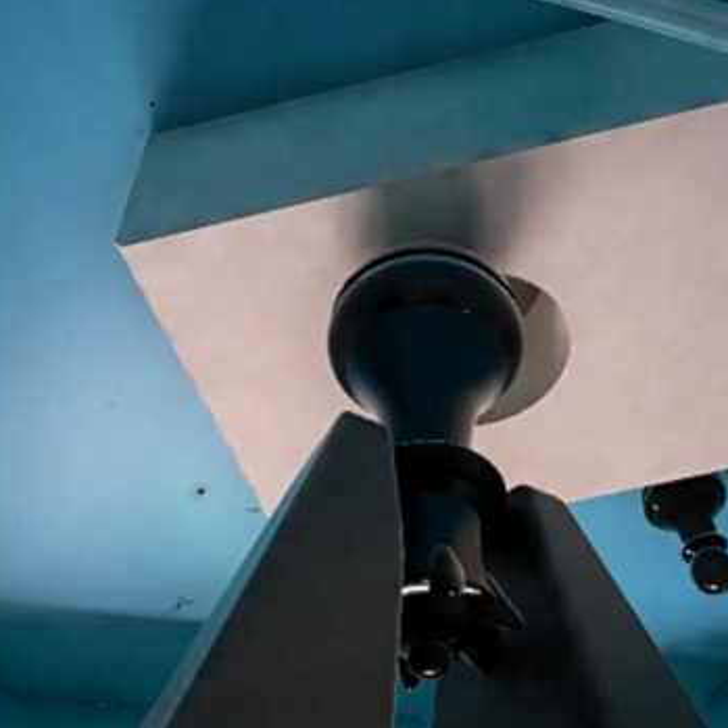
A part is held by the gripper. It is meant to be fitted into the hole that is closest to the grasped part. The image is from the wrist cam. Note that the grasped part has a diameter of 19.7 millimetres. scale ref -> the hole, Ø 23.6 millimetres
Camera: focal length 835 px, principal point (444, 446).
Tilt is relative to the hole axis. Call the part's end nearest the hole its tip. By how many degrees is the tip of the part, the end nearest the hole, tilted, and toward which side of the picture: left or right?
5° to the right
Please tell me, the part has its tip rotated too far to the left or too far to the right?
Too far to the right.
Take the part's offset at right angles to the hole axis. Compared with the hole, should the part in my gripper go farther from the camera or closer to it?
It should go farther from the camera.
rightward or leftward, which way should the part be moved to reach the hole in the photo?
rightward
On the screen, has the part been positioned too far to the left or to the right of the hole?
It has been positioned too far to the left.
